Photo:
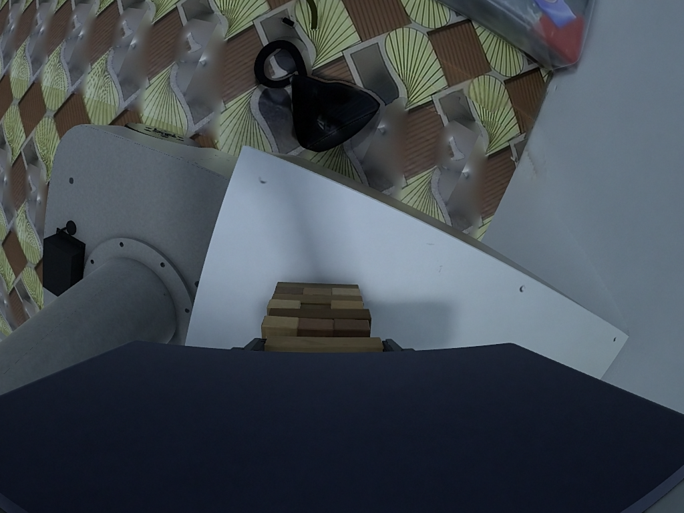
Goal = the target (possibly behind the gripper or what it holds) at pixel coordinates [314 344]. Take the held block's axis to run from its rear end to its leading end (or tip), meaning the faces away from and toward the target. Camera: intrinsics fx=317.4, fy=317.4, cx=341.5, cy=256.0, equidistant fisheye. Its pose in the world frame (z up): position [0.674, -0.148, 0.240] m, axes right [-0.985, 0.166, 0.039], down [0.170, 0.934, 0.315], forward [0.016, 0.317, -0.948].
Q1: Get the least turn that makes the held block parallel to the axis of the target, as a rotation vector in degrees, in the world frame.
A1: [-7, 2, 0]

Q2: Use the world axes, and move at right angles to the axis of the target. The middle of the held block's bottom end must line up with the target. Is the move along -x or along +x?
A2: +x

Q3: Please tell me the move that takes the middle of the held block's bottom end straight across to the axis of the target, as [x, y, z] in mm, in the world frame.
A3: [4.9, -1.7, 0.0]

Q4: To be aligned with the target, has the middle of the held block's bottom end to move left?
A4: yes

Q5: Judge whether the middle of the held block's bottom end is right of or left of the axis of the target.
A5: right

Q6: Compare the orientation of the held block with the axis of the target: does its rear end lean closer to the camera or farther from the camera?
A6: closer

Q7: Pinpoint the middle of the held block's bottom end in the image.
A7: (323, 353)

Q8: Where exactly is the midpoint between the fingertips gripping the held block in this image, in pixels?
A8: (323, 353)

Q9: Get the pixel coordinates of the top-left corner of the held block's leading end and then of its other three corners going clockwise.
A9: (266, 335), (380, 336), (377, 368), (268, 367)

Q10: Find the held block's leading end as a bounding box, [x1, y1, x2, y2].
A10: [266, 335, 380, 368]

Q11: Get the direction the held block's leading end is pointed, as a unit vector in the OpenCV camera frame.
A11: [-0.05, -0.20, 0.98]

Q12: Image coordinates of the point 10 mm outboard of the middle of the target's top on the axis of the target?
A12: (314, 354)

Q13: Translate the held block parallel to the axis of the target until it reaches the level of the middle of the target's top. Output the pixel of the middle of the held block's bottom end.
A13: (323, 346)
